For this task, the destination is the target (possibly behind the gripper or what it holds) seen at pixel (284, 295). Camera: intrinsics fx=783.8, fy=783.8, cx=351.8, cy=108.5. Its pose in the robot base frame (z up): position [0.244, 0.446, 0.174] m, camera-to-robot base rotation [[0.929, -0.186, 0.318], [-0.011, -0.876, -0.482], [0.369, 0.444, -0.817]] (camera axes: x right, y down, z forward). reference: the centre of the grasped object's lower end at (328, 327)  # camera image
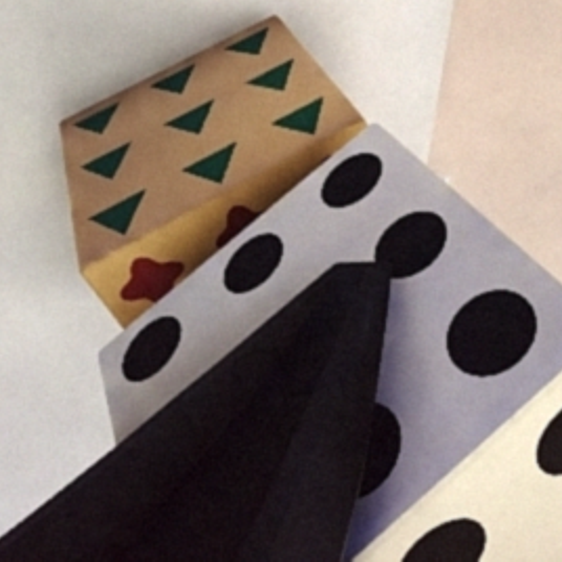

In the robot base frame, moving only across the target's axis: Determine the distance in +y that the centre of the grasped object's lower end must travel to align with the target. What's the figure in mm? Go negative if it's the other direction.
-5.4
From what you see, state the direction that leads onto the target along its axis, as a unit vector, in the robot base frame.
[0.00, 0.00, -1.00]
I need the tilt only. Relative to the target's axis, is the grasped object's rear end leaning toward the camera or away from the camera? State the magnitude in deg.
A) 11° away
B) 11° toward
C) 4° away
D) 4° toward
D
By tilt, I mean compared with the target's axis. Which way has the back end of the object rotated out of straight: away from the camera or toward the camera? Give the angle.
Toward the camera, 4°
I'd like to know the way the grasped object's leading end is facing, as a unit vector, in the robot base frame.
[-0.04, -0.09, -1.00]
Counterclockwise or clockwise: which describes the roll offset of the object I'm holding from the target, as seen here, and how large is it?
Counterclockwise, 12°.
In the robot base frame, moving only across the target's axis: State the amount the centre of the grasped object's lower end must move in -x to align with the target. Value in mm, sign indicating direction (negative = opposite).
3.5
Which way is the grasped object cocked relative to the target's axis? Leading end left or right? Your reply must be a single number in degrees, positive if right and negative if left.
-3
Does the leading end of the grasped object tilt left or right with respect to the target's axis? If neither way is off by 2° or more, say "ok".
left
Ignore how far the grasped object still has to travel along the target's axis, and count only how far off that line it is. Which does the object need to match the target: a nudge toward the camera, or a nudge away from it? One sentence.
It needs a nudge away from the camera.
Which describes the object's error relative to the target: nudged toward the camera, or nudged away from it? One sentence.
It's nudged toward the camera.
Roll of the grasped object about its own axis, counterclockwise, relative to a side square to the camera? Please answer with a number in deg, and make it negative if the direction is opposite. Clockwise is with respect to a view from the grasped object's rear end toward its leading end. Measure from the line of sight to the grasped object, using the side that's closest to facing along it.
9
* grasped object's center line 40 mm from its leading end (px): (439, 502)
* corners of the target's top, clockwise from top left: (76, 272), (367, 118), (444, 314), (213, 448)
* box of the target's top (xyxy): [76, 118, 444, 448]
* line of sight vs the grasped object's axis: 43°
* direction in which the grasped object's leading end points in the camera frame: [-0.40, -0.36, 0.84]
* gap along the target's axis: 16.6 mm
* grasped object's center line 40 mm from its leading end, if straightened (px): (429, 522)
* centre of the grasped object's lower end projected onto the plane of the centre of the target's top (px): (299, 270)
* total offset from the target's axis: 6.4 mm
